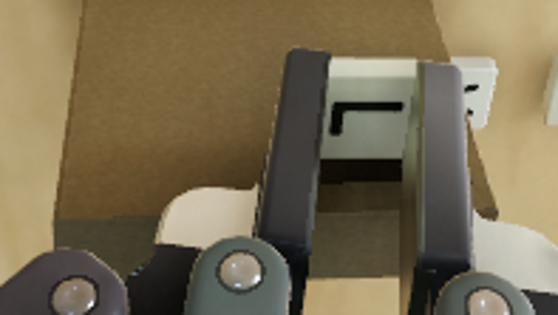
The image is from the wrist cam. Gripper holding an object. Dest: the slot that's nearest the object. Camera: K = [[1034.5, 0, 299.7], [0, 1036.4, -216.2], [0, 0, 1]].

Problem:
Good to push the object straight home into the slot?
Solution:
Yes. It's lined up and straight, so push it straight in.

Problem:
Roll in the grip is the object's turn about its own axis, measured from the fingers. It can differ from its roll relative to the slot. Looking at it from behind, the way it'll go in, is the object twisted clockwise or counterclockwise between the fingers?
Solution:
counterclockwise

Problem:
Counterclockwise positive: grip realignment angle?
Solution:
-9.4°
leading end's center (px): (358, 150)
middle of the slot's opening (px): (346, 160)
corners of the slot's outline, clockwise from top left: (272, 140), (411, 138), (422, 181), (276, 184)
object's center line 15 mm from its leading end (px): (368, 83)
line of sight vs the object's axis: 42.1°
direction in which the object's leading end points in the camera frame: [-0.07, 0.87, 0.48]
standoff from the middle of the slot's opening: 2.7 mm
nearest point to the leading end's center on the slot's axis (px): (348, 148)
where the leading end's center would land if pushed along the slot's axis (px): (356, 162)
